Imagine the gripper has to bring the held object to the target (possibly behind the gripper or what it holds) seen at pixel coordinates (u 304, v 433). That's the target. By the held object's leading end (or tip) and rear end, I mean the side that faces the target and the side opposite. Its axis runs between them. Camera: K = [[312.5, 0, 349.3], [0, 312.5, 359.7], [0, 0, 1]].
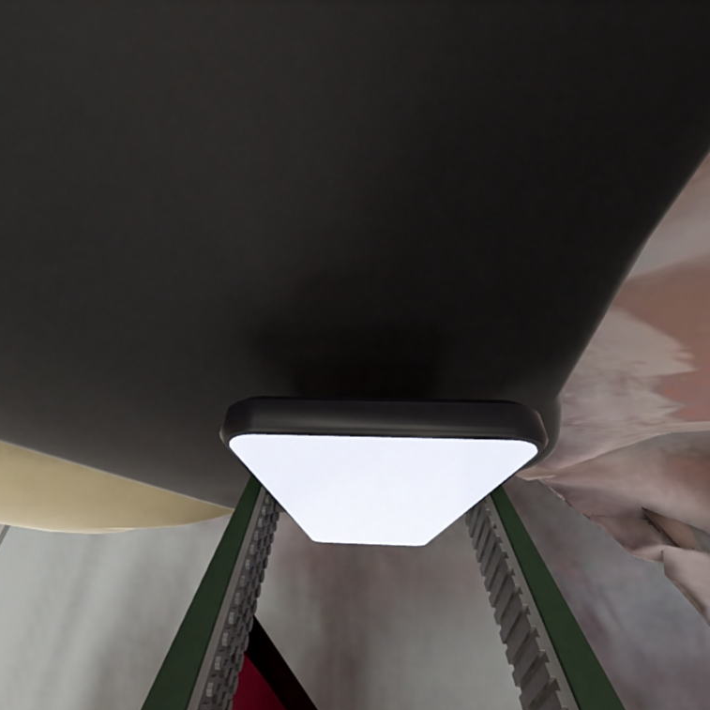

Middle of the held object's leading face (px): [371, 494]
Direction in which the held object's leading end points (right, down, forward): [0.04, -0.80, 0.60]
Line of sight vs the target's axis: 65 deg
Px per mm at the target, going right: 1.9
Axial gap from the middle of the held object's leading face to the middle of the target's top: 36.4 mm
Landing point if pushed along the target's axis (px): [366, 415]
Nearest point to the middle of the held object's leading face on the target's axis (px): [298, 506]

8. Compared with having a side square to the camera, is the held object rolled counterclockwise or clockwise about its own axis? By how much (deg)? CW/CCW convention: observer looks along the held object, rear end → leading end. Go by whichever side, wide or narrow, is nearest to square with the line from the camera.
1 deg clockwise

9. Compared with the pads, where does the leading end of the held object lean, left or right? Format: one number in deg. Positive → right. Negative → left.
1

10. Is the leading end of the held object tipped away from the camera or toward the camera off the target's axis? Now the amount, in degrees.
2 deg toward

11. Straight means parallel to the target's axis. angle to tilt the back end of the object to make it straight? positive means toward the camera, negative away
+2°

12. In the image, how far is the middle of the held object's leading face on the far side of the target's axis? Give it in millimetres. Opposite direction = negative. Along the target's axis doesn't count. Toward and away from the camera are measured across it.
-18.9

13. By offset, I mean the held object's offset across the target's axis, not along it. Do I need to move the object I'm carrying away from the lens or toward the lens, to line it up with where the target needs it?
I need to move it away from the lens.
